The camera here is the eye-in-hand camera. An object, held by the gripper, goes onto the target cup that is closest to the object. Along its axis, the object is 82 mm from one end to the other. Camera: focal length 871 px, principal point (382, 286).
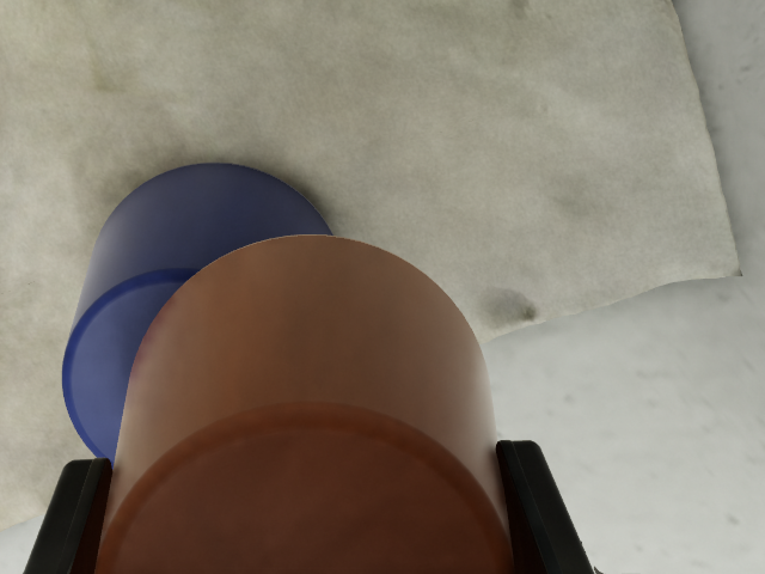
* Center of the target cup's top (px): (184, 387)
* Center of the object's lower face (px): (311, 412)
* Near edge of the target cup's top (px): (200, 274)
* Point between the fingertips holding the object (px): (310, 482)
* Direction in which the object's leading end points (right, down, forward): [-0.07, -0.17, 0.98]
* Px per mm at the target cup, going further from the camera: 4.2
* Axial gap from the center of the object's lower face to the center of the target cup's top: 6.2 mm
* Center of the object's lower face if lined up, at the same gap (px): (180, 399)
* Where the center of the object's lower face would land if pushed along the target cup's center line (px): (311, 401)
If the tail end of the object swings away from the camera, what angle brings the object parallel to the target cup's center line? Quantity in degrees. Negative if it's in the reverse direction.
6.0
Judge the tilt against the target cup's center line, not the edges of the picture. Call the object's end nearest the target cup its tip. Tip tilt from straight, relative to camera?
6.0° away from the camera.
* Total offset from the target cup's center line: 28.2 mm
